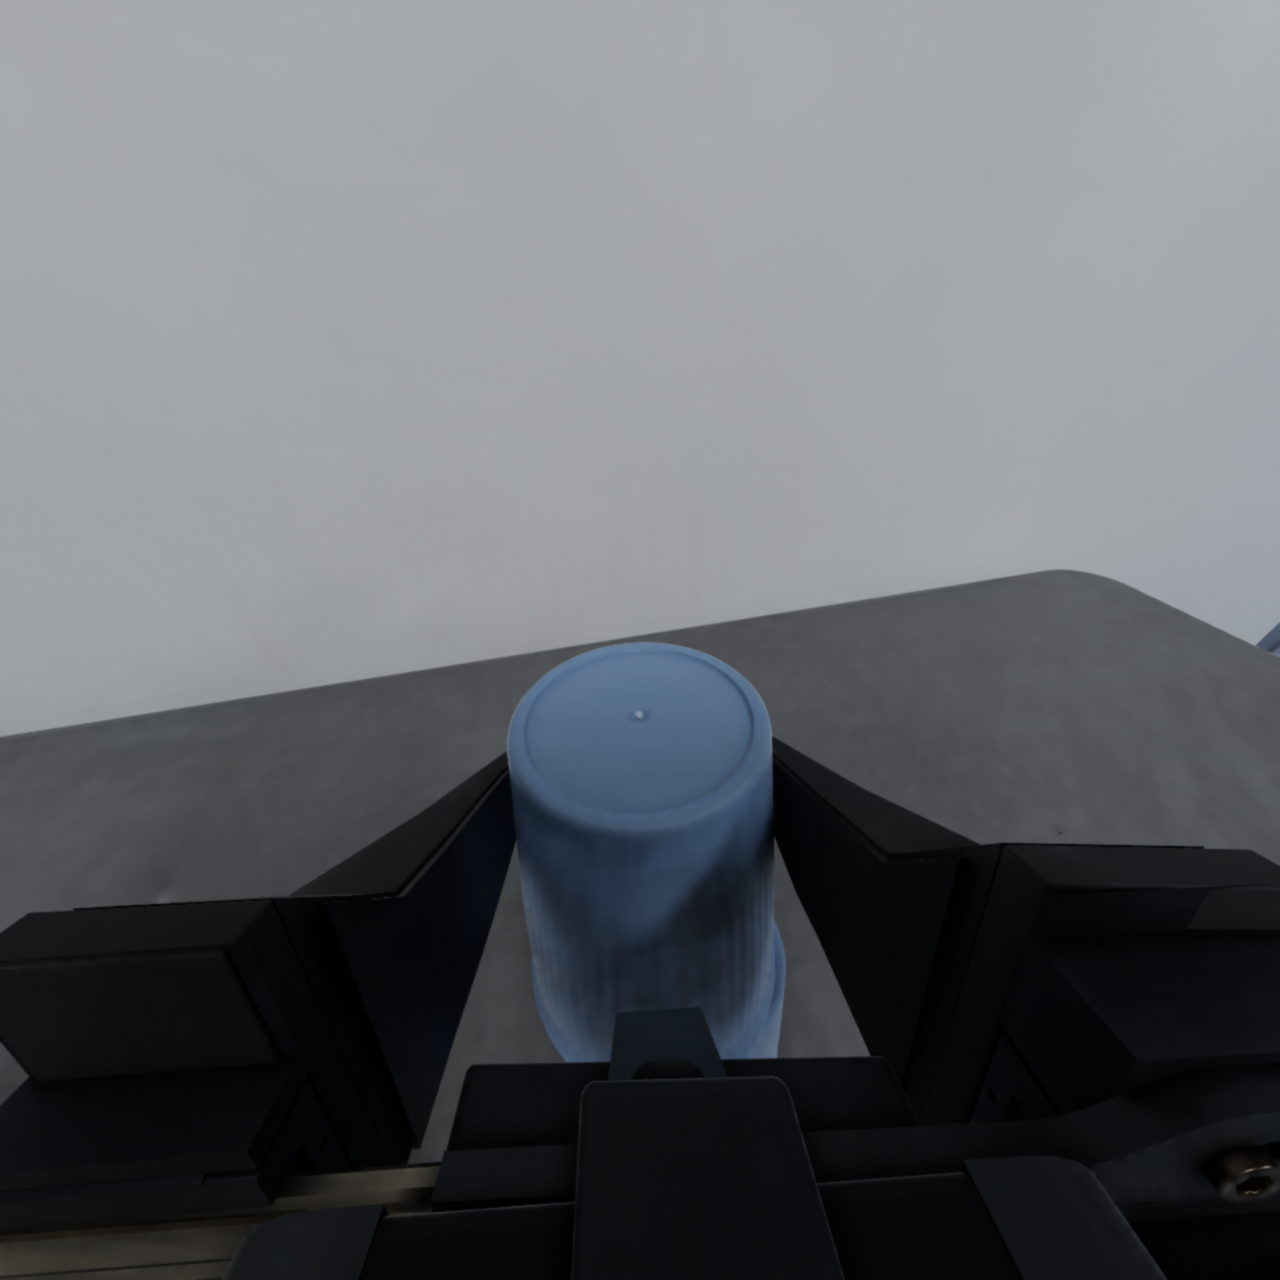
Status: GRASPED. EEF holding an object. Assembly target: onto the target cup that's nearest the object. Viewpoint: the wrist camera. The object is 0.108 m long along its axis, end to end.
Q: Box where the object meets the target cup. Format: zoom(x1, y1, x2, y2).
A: zoom(350, 610, 990, 1250)
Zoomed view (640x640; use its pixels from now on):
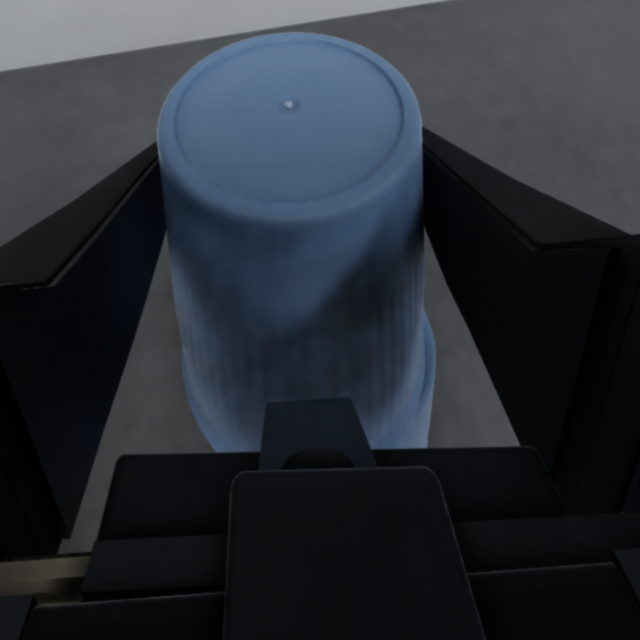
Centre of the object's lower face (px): [302, 325]
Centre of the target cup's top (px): [357, 334]
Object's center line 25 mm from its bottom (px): [299, 290]
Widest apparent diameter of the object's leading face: 278 px
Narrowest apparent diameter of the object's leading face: 241 px
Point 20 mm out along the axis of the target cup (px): [360, 313]
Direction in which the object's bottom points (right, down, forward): [0.04, 0.83, 0.56]
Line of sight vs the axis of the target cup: 18°
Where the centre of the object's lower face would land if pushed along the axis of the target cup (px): [302, 337]
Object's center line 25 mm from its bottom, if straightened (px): [300, 296]
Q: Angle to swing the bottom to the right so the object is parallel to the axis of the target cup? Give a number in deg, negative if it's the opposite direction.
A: -1
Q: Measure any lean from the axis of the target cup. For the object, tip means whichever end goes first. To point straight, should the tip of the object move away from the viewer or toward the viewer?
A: away
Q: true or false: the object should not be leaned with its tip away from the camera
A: false
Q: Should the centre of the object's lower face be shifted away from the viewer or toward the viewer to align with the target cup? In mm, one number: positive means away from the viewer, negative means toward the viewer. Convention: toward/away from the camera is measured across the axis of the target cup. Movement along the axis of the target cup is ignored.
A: 3.6
